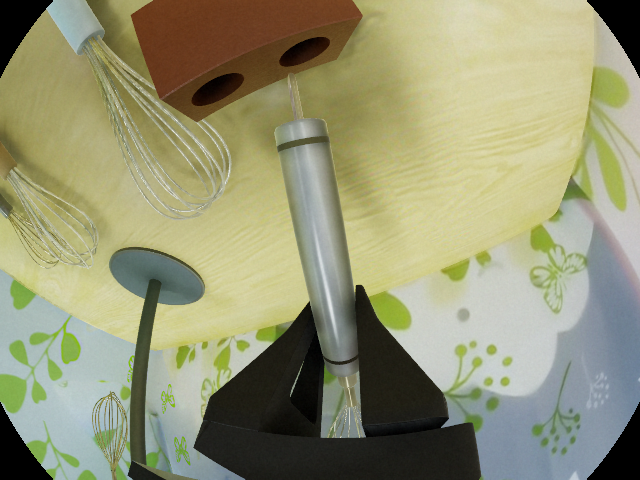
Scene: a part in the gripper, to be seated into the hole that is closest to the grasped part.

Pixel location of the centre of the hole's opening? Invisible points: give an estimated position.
[304, 52]
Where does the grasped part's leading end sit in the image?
[290, 74]
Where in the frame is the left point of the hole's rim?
[279, 64]
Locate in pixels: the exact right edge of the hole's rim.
[330, 41]
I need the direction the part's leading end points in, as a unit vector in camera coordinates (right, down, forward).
[-0.18, -0.95, -0.27]
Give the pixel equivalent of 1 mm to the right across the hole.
2.7
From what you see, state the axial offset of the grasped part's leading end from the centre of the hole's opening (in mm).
5 mm
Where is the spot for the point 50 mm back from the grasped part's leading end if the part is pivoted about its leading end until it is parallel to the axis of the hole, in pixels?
[347, 190]
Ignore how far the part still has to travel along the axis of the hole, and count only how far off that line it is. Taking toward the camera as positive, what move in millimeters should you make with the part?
2 mm
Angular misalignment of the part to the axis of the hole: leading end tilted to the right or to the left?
Right
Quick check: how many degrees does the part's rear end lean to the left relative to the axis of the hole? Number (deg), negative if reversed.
15
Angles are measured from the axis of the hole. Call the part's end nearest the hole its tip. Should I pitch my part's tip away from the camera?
No.
